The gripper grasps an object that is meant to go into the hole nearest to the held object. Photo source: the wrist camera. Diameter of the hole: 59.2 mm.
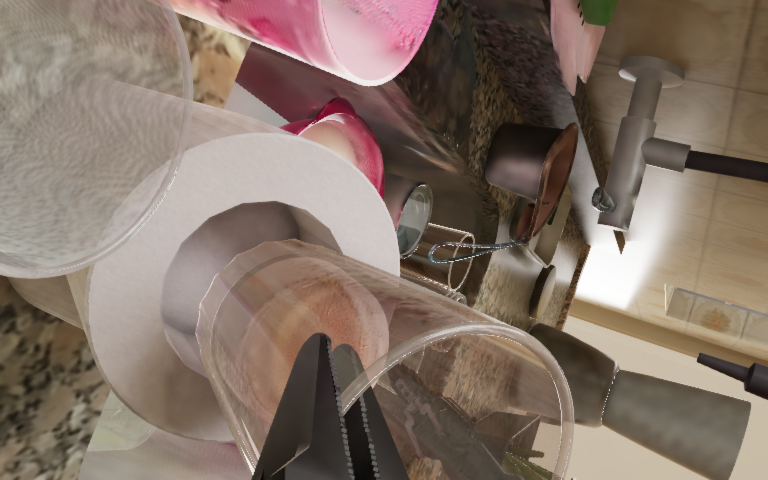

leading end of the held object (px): [276, 317]
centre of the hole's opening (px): [259, 295]
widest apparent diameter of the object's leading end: 167 px
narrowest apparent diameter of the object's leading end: 142 px
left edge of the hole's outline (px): [159, 314]
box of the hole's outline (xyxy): [159, 201, 347, 384]
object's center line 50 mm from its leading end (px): [351, 388]
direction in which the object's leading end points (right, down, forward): [-0.48, -0.26, 0.84]
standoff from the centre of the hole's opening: 5.4 mm
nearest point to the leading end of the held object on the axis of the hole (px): [265, 301]
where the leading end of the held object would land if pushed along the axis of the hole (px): [270, 311]
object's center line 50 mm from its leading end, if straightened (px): [348, 390]
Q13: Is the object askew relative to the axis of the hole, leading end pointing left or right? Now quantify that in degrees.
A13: left, 1°
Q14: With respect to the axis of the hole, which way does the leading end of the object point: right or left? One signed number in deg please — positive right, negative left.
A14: -1
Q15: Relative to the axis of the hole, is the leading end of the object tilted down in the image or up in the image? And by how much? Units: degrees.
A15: 0°
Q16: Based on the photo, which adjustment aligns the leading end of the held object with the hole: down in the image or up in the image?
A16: up
